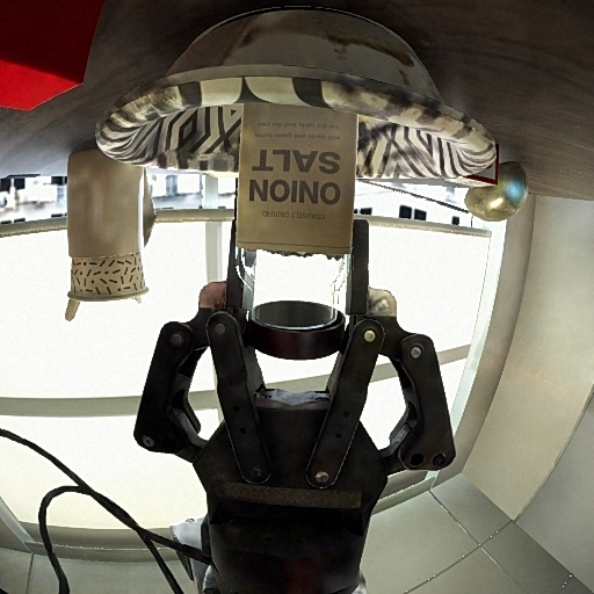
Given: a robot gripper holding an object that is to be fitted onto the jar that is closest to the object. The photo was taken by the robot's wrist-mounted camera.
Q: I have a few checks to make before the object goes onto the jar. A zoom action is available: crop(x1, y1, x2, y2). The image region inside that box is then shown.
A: crop(170, 210, 370, 410)
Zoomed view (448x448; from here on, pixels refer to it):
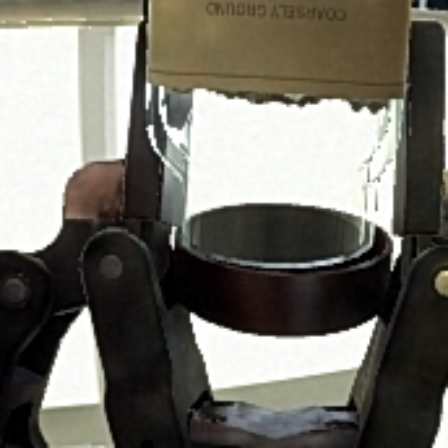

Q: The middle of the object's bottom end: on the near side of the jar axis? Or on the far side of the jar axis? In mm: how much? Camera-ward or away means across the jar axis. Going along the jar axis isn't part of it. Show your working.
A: Leading end at (284, 233), jar at (273, 230)
Gap along the axis ≈ 2.4 mm
Pushed straight on, it lands at (284, 222)
Its miss has a component of 8.7 px to the far side
Scale that way ≈ 1.61 px/mm
Offset = 8.7 / 1.61 = 5.4 mm
Answer: 5.4 mm to the far side

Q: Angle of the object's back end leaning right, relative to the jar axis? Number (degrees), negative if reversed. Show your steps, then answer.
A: Leading end at (284, 233)
10 mm back along its center line: (281, 279)
If it were straight, that would be at (281, 279)
The difference has a component of 0.1 px right
At about 4.88 px/mm, that's 0.1 / 4.88 = 0.0 mm
Its back end leans asin(0.0 / 10) = 0° that way
Answer: 0

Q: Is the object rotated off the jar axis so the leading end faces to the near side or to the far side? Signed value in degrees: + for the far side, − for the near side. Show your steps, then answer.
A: Leading end at (284, 233)
10 mm back along its center line: (281, 279)
If it were straight, that would be at (281, 279)
The difference has a component of 0.0 px to the far side
At about 1.88 px/mm, that's 0.0 / 1.88 = 0.0 mm
Its back end leans asin(0.0 / 10) = 0° that way
Answer: 0
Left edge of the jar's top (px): (173, 224)
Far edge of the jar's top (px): (275, 202)
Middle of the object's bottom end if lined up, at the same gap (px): (272, 242)
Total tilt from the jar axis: 0°
